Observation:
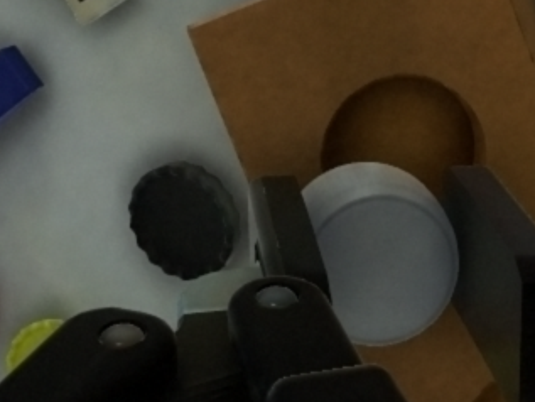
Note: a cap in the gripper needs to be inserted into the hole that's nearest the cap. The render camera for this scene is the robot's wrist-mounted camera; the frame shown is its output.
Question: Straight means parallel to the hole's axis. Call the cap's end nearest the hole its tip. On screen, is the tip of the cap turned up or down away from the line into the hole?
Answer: up

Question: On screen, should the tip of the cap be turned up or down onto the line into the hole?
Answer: down

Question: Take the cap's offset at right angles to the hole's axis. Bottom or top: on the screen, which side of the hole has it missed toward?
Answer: bottom

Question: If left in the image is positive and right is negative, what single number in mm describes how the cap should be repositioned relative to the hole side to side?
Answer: -9.9 mm

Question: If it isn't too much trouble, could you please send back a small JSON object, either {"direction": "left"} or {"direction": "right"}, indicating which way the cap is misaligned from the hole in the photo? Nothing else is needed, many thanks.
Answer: {"direction": "left"}

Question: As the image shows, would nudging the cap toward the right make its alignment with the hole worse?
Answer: No
